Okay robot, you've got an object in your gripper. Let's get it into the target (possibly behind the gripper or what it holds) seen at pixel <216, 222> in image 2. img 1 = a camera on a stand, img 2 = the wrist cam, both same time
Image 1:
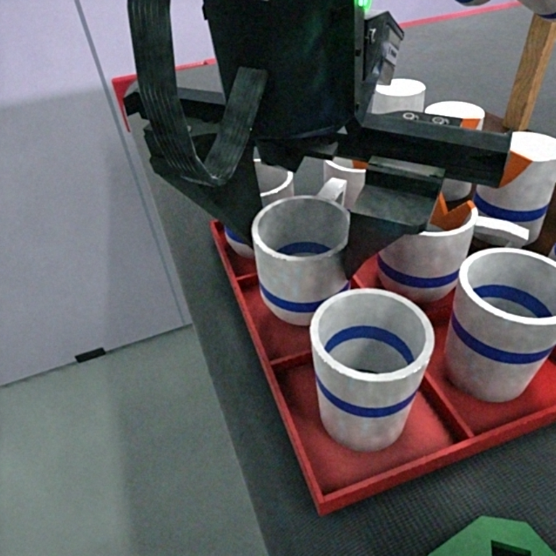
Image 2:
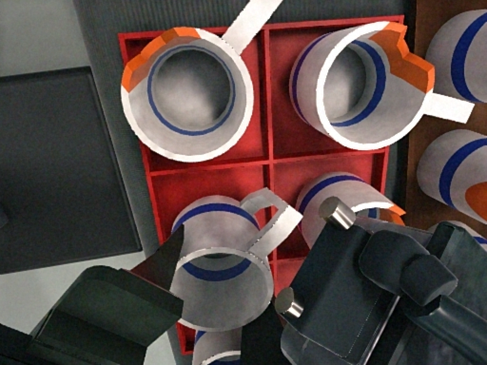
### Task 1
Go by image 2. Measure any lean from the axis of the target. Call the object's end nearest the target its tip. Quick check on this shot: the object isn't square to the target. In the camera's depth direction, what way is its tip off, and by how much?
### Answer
Toward the camera, 4.3°

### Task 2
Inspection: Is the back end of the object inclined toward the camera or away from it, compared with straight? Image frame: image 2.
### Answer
The back end is inclined 4.3° away from the camera.

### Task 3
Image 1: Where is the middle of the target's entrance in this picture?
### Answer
(306, 300)

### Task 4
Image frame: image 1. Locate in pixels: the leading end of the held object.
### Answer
(305, 295)

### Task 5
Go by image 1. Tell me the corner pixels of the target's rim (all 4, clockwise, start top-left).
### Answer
(236, 280), (335, 252), (387, 324), (268, 361)

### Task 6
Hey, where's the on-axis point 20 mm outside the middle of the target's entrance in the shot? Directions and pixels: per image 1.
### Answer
(305, 277)

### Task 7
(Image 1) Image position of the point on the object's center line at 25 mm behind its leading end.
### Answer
(304, 268)

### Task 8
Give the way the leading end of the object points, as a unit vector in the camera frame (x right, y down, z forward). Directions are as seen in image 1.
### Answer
[0.07, 0.69, 0.72]

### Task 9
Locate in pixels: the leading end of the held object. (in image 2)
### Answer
(216, 227)

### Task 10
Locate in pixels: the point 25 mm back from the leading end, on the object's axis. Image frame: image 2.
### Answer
(216, 250)

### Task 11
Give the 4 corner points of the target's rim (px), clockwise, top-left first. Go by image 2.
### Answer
(150, 176), (269, 163), (273, 261), (169, 274)

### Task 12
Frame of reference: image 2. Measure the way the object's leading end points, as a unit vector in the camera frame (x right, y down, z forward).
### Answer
[-0.10, -0.43, 0.90]

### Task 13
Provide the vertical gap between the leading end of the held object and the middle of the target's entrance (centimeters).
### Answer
0.54

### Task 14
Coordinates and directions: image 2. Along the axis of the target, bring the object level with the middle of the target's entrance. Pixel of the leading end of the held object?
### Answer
(215, 223)

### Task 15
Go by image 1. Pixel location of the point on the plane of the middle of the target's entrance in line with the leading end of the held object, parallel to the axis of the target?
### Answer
(305, 301)

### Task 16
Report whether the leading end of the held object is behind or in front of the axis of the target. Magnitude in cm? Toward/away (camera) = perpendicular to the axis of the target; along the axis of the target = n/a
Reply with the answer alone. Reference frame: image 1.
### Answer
0.10 cm in front
